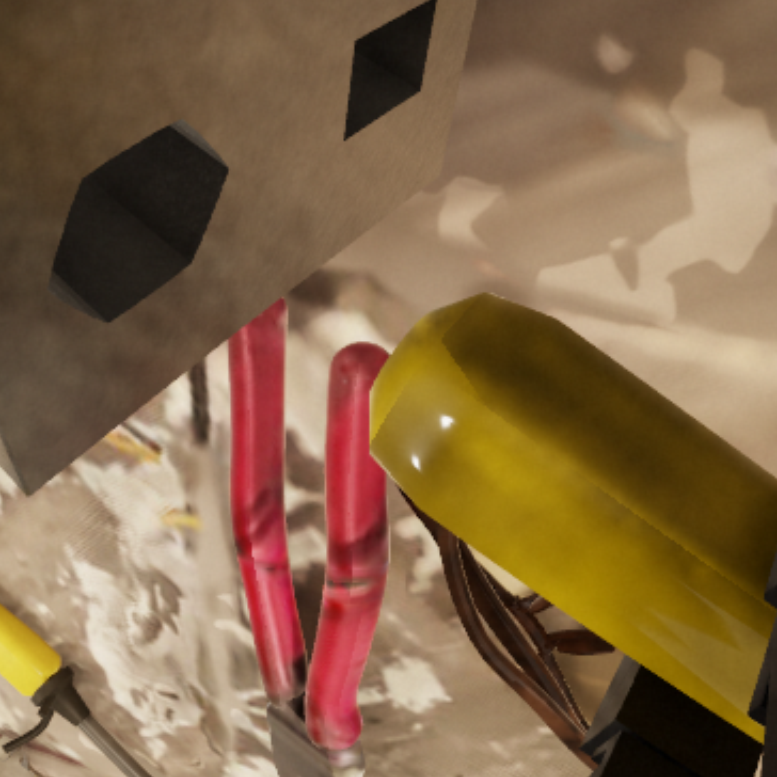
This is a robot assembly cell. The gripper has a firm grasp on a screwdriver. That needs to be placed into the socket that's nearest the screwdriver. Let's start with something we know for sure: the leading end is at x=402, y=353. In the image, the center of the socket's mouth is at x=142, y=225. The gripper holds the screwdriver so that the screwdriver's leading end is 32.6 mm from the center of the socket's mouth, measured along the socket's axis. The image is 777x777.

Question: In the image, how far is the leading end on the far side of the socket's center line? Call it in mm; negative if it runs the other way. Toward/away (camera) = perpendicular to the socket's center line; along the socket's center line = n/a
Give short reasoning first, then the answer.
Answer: Leading end at x=402, y=353, socket at x=142, y=225
Gap along the axis ≈ 32.6 mm
Pushed straight in, it lands at x=199, y=199
Its miss has a component of 28.5 px away from the camera
Scale that way ≈ 4.63 px/mm
Offset = 28.5 / 4.63 = 6.2 mm
Answer: +6.2

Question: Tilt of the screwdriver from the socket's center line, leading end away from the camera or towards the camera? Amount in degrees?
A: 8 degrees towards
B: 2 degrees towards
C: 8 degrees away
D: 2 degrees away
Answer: A
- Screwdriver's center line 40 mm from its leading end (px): x=699, y=569
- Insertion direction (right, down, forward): [-0.77, -0.55, 0.32]
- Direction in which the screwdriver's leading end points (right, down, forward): [-0.80, -0.57, 0.18]
